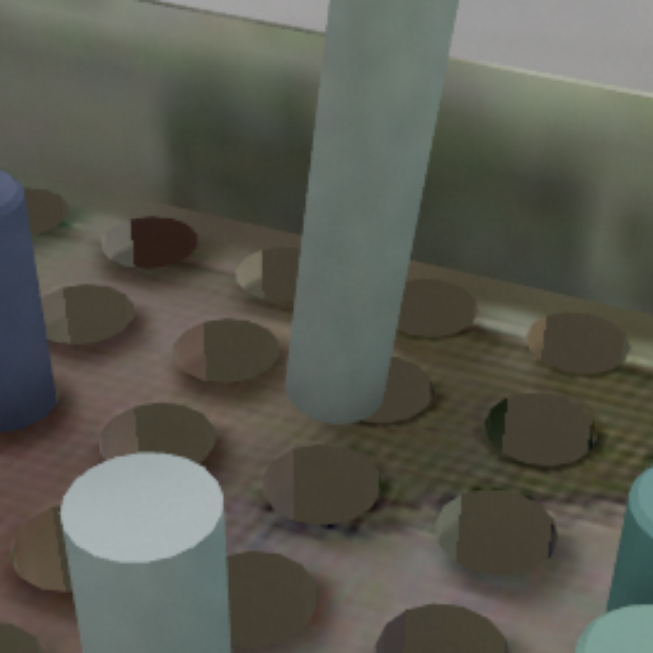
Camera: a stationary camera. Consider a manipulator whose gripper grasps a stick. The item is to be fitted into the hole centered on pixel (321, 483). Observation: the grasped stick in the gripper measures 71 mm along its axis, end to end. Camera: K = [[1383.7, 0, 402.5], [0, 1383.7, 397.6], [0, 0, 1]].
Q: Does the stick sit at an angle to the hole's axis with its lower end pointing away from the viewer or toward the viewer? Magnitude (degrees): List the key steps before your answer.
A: If it were straight, the stick would be seen about 52° from end-on
It's seen about 50° from end-on
Its back end leans 52 - 50 = 2° toward the viewer, so its lower end points away from the viewer
=> away, 2 degrees

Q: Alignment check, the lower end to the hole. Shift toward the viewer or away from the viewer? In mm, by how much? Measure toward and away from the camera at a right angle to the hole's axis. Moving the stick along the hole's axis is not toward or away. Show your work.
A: Lower end at (334, 394), hole at (321, 483)
Gap along the axis ≈ 0.8 mm
Pushed straight in, it lands at (333, 402)
Its miss has a component of 80.8 px away from the viewer
Scale that way ≈ 8.4 px/mm
Offset = 80.8 / 8.4 = 9.6 mm
=> toward, 9.6 mm

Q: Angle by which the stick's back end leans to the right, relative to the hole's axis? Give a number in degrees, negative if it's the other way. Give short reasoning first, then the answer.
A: Lower end at (334, 394)
30 mm back along its center line: (386, 50)
If it were straight, that would be at (337, 39)
The difference has a component of 48.9 px to the right
At about 15.19 px/mm, that's 48.9 / 15.19 = 3.2 mm
Its back end leans asin(3.2 / 30) = 6° that way, so its lower end points to the left
=> +6

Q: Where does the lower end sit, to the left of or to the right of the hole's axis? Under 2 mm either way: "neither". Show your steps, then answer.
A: Lower end at (334, 394), hole at (321, 483)
Gap along the axis ≈ 0.8 mm
Pushed straight in, it lands at (333, 402)
Its miss has a component of 11.5 px to the right
Scale that way ≈ 12.96 px/mm
Offset = 11.5 / 12.96 = 0.9 mm
=> neither
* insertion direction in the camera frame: [-0.04, 0.78, 0.62]
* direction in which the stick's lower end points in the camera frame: [-0.15, 0.75, 0.64]
